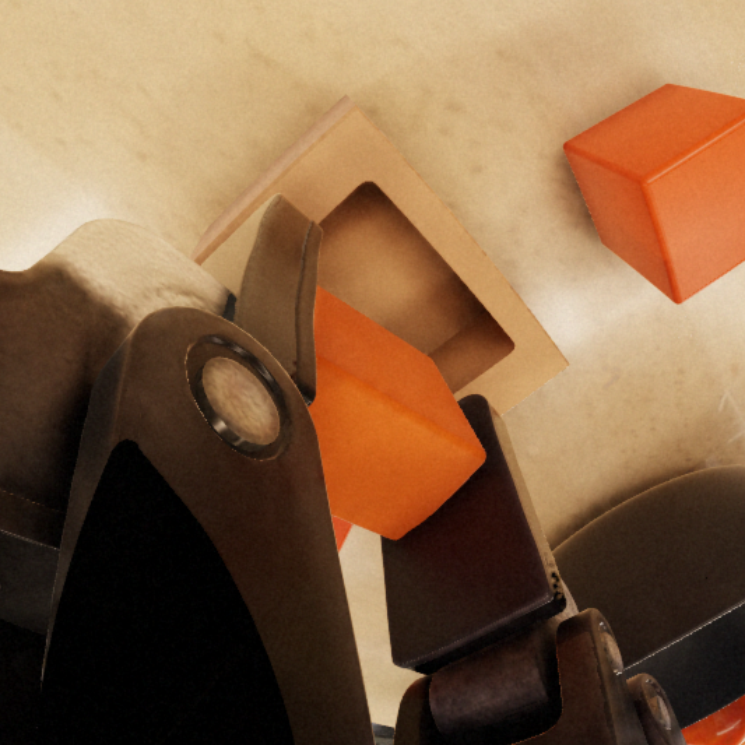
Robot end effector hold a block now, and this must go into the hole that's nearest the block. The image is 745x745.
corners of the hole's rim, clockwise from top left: [260, 276], [369, 176], [518, 347], [419, 420]
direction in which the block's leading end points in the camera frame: [-0.14, -0.39, 0.91]
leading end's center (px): [314, 349]
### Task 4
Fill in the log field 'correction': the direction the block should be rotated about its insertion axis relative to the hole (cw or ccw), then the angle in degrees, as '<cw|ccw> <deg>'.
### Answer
cw 11
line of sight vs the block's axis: 26 degrees
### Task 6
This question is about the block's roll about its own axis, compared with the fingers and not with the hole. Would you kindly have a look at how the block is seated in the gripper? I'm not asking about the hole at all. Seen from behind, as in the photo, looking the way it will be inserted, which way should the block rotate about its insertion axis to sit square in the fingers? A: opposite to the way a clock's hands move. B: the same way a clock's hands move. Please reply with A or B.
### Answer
B
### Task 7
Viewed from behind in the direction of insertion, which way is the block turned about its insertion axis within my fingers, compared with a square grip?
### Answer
Anticlockwise
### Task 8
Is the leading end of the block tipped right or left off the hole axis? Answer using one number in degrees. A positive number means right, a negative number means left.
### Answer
-8
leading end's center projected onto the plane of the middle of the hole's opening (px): [314, 337]
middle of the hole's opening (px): [398, 313]
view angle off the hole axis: 29 degrees
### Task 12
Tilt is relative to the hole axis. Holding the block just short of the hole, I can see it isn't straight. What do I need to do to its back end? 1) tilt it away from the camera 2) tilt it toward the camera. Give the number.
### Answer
1
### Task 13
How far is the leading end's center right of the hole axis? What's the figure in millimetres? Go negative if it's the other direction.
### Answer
-14.7
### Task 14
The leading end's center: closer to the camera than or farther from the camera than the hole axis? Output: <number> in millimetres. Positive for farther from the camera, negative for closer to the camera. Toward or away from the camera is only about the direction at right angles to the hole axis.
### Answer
2.4
